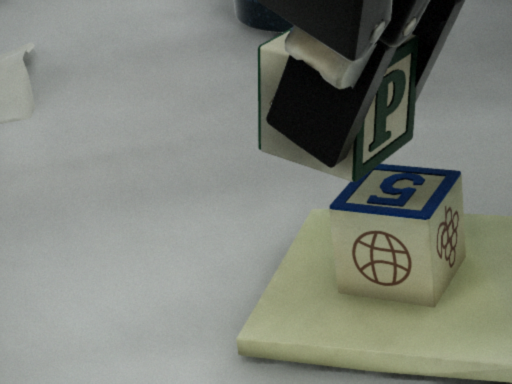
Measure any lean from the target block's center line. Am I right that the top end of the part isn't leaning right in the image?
No
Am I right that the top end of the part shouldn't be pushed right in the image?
Yes
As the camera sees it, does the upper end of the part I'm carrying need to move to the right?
No
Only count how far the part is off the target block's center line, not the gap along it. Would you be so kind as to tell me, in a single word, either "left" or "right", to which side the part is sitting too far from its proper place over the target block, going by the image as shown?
left
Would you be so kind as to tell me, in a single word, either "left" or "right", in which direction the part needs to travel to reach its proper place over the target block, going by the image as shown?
right
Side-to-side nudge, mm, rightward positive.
15.0 mm
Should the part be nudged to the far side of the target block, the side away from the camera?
Yes
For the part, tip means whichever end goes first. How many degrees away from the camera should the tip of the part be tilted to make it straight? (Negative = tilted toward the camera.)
-4°
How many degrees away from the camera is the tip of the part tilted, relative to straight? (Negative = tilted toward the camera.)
4°
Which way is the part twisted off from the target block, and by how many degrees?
Clockwise, 10°
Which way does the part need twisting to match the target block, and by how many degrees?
Counterclockwise, 10°
